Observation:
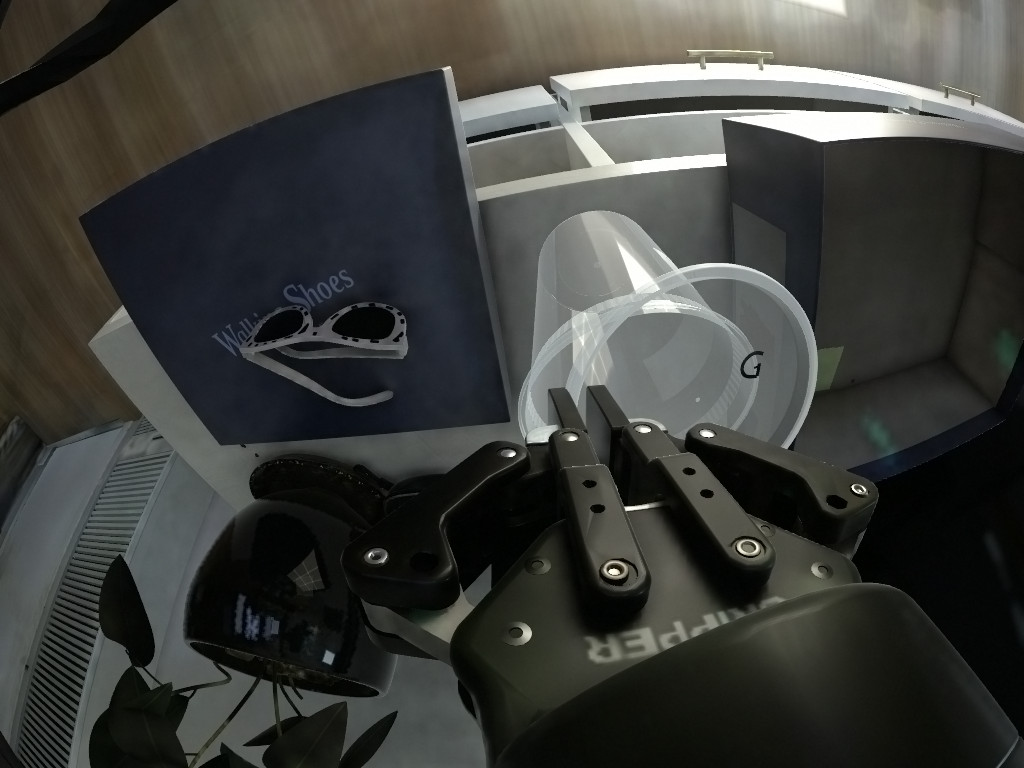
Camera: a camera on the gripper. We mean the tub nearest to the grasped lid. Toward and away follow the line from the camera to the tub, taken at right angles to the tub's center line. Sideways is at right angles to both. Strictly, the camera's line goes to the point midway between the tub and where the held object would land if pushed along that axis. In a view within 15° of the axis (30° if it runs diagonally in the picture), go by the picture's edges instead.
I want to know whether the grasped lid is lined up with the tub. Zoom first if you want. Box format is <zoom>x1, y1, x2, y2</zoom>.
<zoom>480, 70, 1010, 600</zoom>
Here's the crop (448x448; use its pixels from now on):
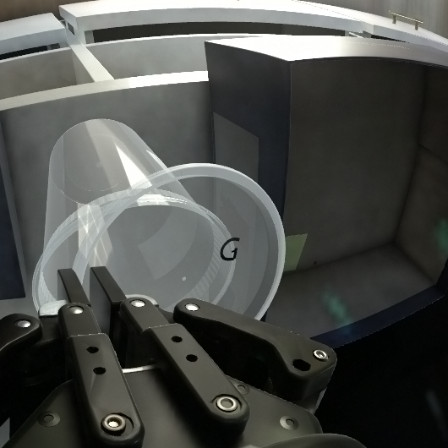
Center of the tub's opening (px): [137, 287]
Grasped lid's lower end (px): [183, 278]
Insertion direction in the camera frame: [-0.02, -0.68, 0.73]
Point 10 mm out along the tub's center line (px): [141, 301]
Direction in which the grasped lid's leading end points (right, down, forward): [-0.05, -0.46, 0.89]
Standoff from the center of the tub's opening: 16.7 mm
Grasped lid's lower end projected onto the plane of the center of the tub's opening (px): [174, 255]
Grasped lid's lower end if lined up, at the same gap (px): [144, 310]

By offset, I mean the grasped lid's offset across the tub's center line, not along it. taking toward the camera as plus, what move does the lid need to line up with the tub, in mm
-13.8 mm

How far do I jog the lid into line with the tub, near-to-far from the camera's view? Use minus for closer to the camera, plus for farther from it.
+13.8 mm

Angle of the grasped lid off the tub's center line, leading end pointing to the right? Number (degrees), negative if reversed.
-8.9

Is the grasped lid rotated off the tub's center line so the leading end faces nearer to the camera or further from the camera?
Further

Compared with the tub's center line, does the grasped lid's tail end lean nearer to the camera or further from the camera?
Nearer
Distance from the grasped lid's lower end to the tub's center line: 28.1 mm
